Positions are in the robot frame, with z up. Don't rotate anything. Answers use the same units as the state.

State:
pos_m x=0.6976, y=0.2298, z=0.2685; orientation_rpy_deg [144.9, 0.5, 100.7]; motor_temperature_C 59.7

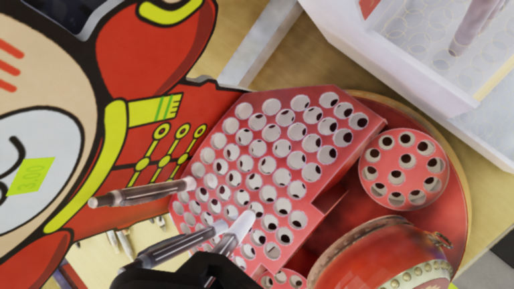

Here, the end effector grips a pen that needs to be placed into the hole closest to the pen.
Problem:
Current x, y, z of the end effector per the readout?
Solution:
x=0.6976, y=0.2298, z=0.2685
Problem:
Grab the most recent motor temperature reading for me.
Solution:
59.7 C
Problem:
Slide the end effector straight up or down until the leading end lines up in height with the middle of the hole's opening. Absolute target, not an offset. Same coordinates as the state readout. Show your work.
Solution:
Now at x=0.6976, y=0.2298, z=0.2685
Move by x=0.0000, y=0.0000, z=-0.0044
x: 0.6976 + 0.0000 = 0.6976
y: 0.2298 + 0.0000 = 0.2298
z: 0.2685 - 0.0044 = 0.2641
=> x=0.6976, y=0.2298, z=0.2641
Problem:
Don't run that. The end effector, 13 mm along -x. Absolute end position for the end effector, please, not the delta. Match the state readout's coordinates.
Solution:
x=0.6846, y=0.2298, z=0.2685
